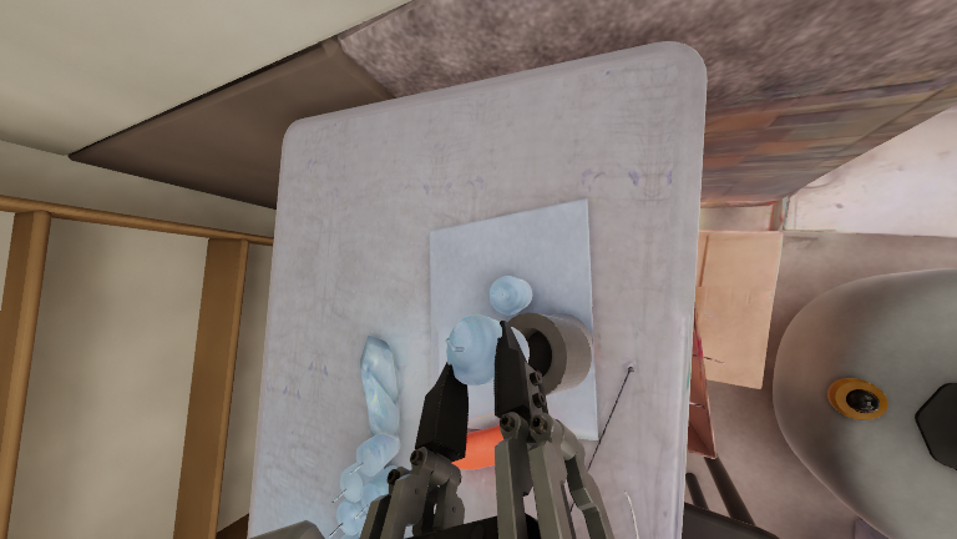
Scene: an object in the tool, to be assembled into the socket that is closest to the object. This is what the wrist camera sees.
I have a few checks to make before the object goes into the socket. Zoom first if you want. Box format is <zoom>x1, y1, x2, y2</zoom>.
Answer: <zoom>350, 260, 580, 490</zoom>
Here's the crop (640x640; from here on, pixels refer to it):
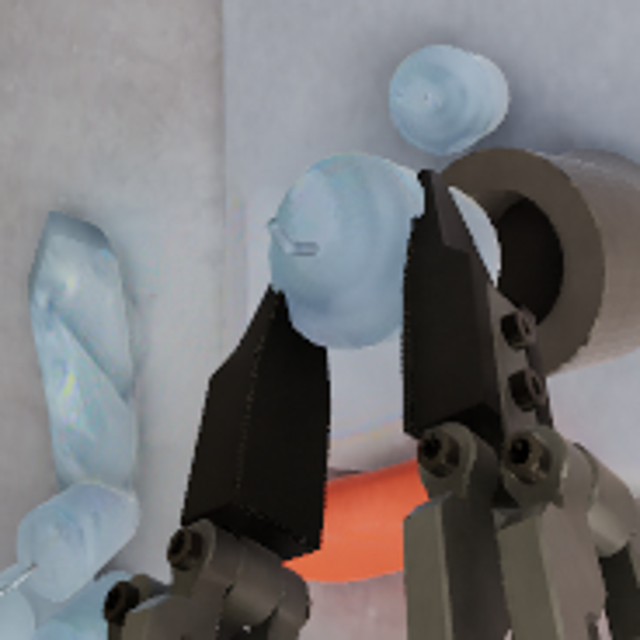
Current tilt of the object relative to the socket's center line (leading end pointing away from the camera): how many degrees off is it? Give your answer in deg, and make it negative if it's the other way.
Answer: 7
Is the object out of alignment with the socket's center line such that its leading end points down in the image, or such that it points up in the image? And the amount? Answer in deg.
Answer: down, 3 degrees
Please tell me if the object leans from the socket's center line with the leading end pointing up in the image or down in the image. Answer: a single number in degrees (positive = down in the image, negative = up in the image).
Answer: 3
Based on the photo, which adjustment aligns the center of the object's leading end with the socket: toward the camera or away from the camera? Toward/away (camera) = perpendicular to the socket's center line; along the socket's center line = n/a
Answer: away
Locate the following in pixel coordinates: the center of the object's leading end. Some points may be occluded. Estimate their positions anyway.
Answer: x=437, y=257
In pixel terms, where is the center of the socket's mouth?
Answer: x=497, y=260
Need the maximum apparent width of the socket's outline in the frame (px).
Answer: 149 px
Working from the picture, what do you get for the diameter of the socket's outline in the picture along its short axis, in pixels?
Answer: 125 px
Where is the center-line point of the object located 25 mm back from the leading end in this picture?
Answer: x=382, y=251
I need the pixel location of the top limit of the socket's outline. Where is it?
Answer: x=492, y=188
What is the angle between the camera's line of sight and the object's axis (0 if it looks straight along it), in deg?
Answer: 28 degrees
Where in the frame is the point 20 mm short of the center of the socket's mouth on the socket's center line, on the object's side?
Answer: x=457, y=261
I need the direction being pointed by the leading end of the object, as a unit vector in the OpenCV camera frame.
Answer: [0.54, 0.29, 0.79]
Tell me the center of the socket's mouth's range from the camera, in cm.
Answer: 22.3 cm
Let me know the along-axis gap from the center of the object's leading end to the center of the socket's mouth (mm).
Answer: 32.6 mm
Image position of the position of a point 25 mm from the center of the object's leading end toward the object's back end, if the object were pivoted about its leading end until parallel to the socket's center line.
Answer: x=370, y=258
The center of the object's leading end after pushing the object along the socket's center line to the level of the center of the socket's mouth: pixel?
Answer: x=506, y=256
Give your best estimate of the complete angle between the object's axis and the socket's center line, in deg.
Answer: 8 degrees
